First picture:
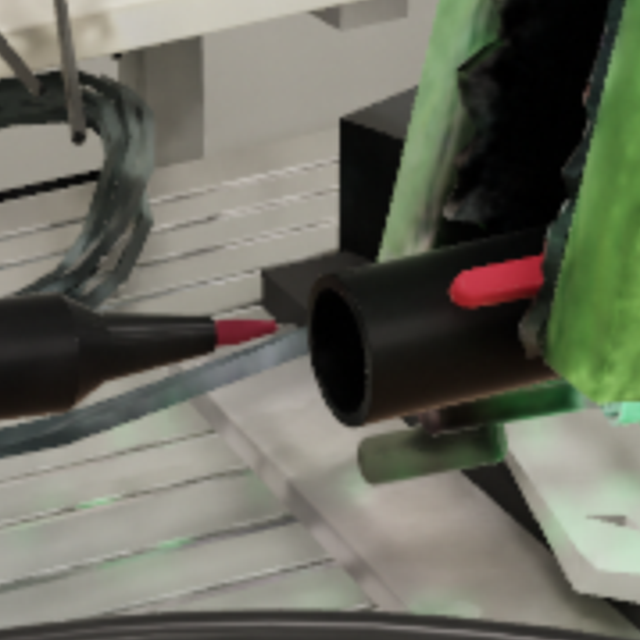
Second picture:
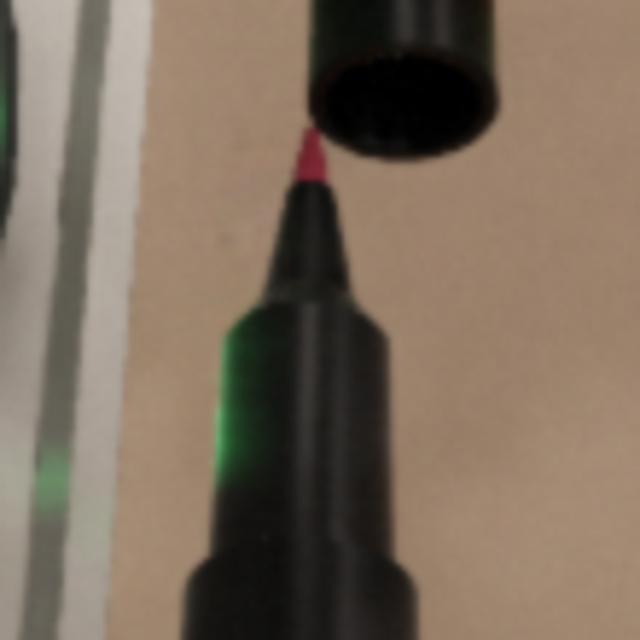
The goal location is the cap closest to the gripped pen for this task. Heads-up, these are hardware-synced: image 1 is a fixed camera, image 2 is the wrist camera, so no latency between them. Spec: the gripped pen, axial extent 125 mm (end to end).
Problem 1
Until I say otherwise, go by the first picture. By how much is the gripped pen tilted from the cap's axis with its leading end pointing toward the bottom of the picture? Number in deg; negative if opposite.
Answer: 6
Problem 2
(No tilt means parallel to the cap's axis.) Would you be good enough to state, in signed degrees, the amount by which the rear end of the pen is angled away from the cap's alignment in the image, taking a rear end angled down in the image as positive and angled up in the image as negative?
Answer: -6°
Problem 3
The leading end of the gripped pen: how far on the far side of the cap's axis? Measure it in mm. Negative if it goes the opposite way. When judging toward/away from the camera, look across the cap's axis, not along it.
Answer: 4
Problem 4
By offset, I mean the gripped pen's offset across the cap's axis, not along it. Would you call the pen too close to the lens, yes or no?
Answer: No
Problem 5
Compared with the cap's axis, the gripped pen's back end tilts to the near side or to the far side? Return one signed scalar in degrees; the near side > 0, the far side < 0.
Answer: 4
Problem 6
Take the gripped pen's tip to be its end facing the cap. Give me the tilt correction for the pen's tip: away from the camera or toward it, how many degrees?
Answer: Toward the camera, 4°
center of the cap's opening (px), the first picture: (338, 351)
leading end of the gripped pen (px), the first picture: (277, 326)
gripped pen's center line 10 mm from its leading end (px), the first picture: (142, 342)
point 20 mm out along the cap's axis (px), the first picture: (58, 417)
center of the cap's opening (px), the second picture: (403, 104)
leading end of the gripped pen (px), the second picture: (311, 130)
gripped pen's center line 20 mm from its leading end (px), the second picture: (305, 415)
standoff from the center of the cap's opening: 2 mm
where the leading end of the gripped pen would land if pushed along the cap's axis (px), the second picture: (312, 99)
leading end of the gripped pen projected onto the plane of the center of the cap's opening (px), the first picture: (308, 319)
